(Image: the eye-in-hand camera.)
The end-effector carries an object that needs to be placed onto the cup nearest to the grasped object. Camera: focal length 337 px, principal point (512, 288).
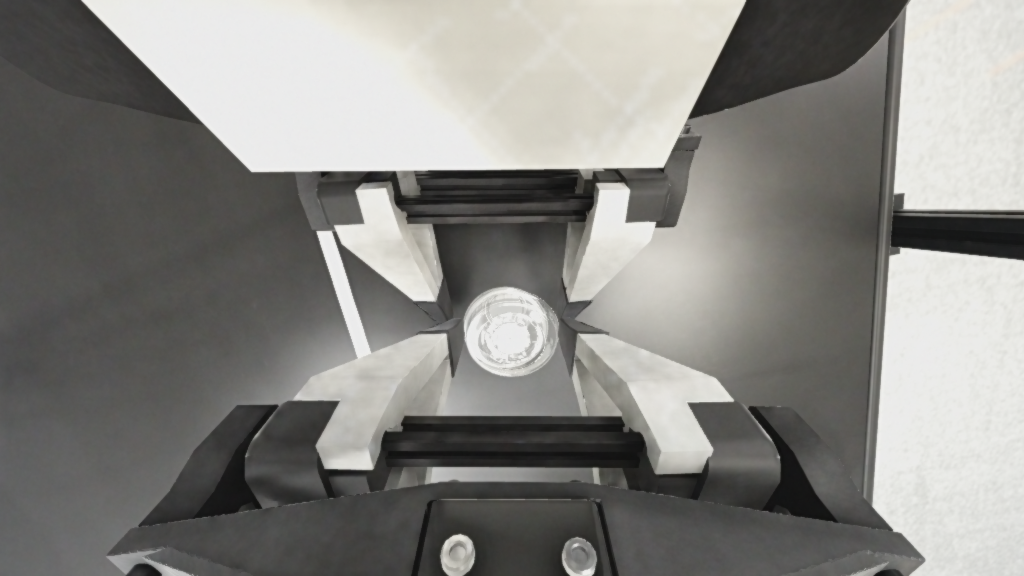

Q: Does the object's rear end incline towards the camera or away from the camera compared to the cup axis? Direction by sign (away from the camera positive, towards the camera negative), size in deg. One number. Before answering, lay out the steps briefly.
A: If it were straight, the object would be seen about 21° from end-on
It's seen about 34° from end-on
Its rear end leans 34 - 21 = 13° away from the camera, so its leading end points towards the camera
Answer: +13

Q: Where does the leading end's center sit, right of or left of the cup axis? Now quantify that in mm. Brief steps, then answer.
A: Leading end at (511, 333), cup at (505, 329)
Gap along the axis ≈ 5.7 mm
Pushed straight on, it lands at (511, 329)
Its miss has a component of 5.8 px right
Scale that way ≈ 1.95 px/mm
Offset = 5.8 / 1.95 = 3.0 mm
Answer: 3.0 mm right
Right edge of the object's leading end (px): (560, 333)
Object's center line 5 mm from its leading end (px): (511, 339)
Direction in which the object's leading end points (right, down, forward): [0.00, -0.44, 0.90]
